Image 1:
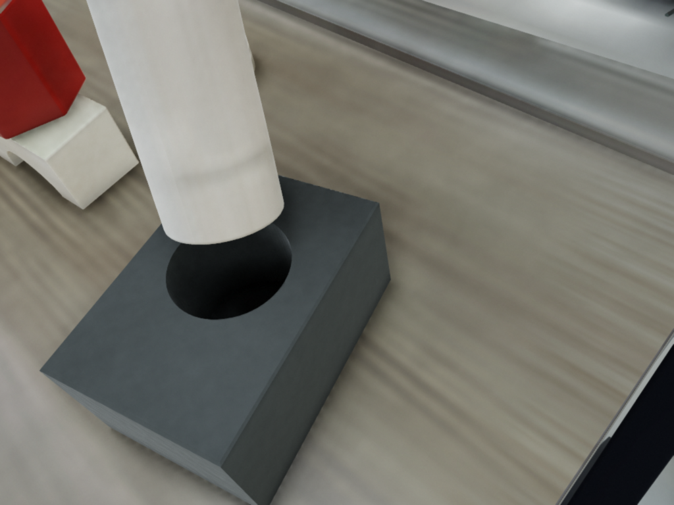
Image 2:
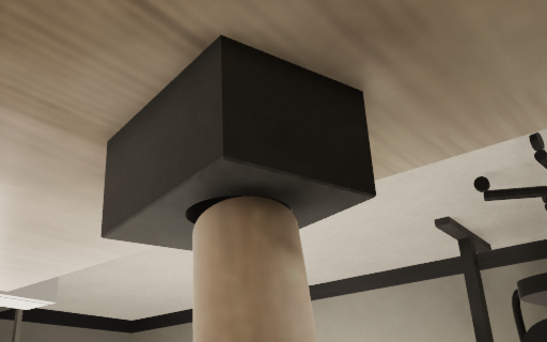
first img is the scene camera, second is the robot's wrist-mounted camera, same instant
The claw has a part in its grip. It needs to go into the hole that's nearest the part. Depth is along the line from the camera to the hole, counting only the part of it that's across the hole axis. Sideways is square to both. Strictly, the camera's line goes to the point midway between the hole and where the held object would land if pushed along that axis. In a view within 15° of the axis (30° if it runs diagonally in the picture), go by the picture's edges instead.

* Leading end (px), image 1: (225, 216)
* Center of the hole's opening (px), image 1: (228, 264)
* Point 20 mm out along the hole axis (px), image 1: (201, 211)
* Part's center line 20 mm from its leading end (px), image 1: (204, 138)
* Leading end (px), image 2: (245, 230)
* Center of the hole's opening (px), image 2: (239, 214)
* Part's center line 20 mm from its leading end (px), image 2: (251, 290)
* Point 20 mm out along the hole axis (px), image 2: (241, 280)
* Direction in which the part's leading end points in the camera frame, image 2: [-0.11, -0.69, 0.72]
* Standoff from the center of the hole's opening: 7.9 mm
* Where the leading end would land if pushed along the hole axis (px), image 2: (244, 204)
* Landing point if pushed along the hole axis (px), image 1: (234, 237)
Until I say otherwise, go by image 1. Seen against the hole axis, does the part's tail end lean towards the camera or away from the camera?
Away
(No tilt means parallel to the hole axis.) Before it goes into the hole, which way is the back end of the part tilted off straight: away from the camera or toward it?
The back end is tilted 21° away from the camera.
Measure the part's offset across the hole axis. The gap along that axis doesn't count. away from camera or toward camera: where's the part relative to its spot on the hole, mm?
away from camera, 7.4 mm
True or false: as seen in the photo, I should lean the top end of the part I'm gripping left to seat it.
True
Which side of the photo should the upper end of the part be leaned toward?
The left.
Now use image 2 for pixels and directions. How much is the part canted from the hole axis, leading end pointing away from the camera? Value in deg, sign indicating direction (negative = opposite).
+23
